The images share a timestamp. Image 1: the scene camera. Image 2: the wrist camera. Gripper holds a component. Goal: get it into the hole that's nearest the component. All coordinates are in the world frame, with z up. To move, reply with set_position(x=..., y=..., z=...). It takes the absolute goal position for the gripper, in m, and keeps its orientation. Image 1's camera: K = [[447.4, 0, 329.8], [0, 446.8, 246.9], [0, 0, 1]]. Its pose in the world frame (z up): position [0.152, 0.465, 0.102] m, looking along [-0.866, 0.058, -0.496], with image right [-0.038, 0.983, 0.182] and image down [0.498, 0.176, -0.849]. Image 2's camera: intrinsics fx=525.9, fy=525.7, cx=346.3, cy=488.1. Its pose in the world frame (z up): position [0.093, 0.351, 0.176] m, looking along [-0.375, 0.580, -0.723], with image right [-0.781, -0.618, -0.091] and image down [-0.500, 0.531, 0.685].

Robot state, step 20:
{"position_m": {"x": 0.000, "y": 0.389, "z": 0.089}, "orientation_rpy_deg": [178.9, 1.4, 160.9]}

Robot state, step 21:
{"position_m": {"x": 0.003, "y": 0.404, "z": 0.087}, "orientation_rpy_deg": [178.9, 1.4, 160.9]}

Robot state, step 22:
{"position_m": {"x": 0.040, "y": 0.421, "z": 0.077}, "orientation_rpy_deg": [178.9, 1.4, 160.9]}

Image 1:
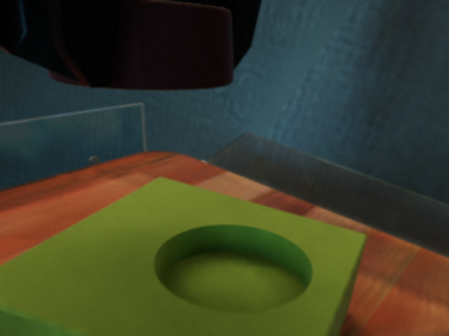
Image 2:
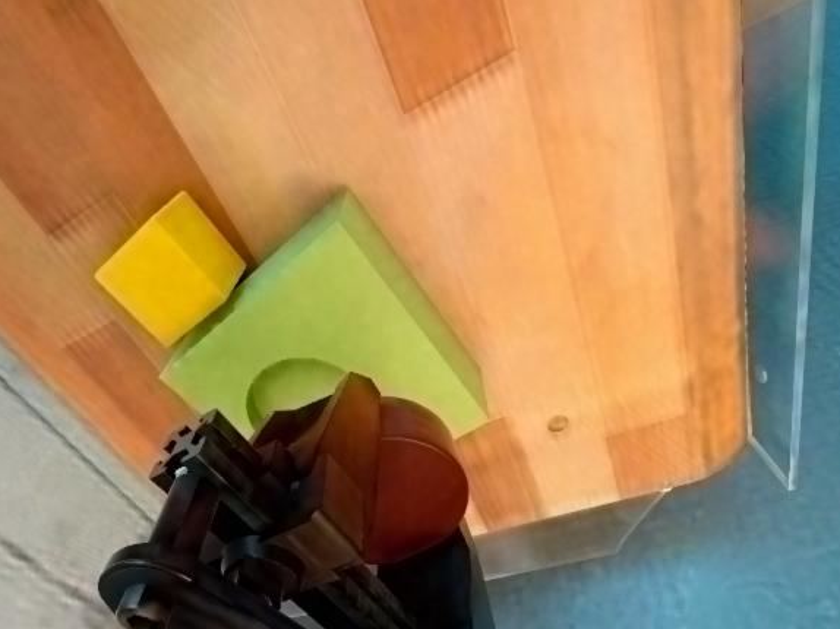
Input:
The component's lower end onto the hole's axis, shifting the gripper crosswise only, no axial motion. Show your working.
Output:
Now at {"x": 0.040, "y": 0.421, "z": 0.077}
Move by {"x": 0.009, "y": 0.027, "z": 0.000}
x: 0.040 + 0.009 = 0.049
y: 0.421 + 0.027 = 0.448
z: 0.077 + 0.000 = 0.077
Answer: set_position(x=0.049, y=0.448, z=0.077)

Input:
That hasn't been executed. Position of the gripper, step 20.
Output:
{"x": 0.000, "y": 0.389, "z": 0.089}
